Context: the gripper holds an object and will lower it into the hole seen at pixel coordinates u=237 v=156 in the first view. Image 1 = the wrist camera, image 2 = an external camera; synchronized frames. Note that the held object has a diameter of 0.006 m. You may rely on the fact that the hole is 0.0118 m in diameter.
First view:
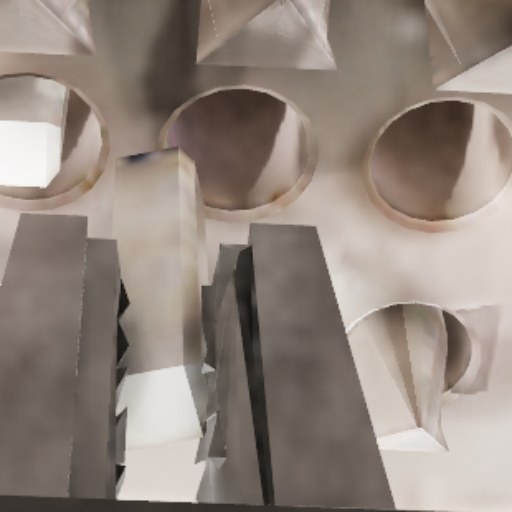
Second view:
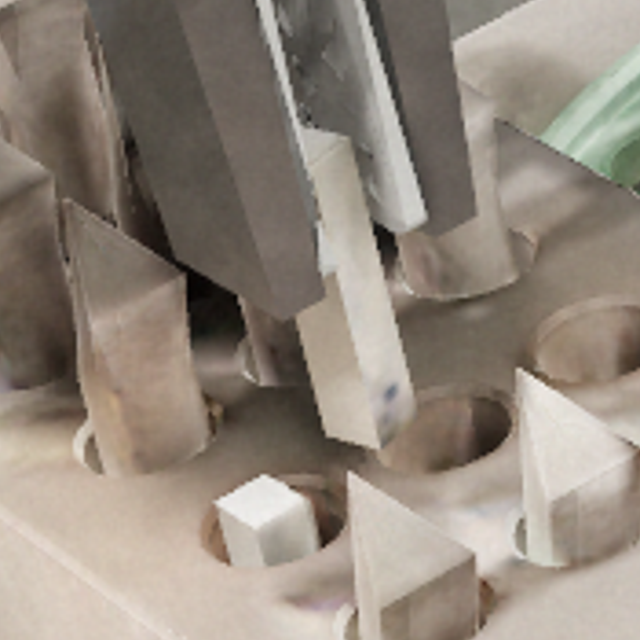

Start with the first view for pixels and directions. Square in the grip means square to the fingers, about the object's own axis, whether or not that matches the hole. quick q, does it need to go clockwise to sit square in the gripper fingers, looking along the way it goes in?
yes
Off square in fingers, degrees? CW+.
-15.9°
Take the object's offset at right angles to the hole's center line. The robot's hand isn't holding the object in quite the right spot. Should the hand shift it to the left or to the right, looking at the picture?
It should shift it to the right.
